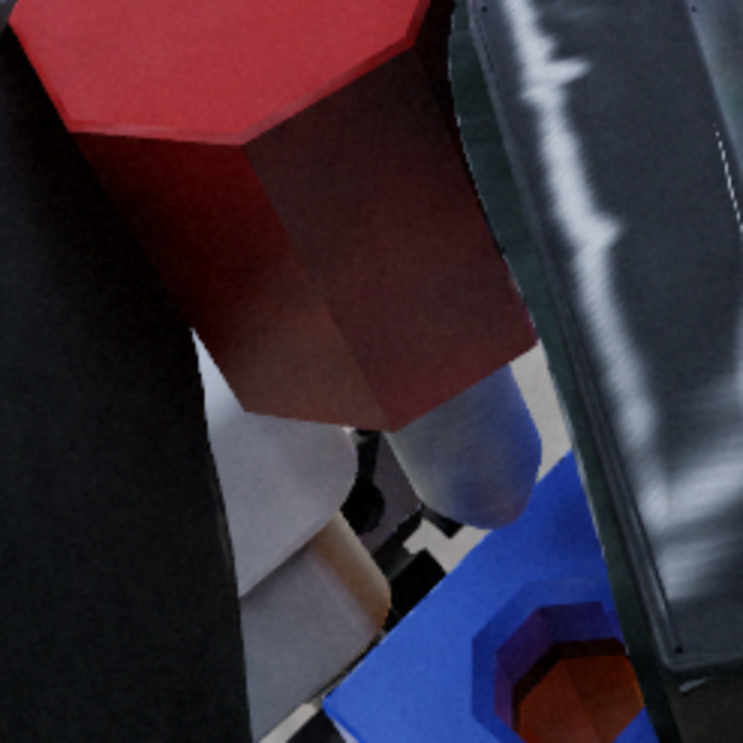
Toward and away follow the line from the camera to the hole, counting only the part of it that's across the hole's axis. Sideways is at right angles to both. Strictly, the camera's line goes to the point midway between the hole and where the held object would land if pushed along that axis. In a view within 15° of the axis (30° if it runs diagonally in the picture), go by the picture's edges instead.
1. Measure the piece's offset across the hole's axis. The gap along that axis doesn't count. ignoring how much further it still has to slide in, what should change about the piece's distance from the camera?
make it closer

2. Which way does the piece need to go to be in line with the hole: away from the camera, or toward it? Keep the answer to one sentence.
It needs to go toward the camera.
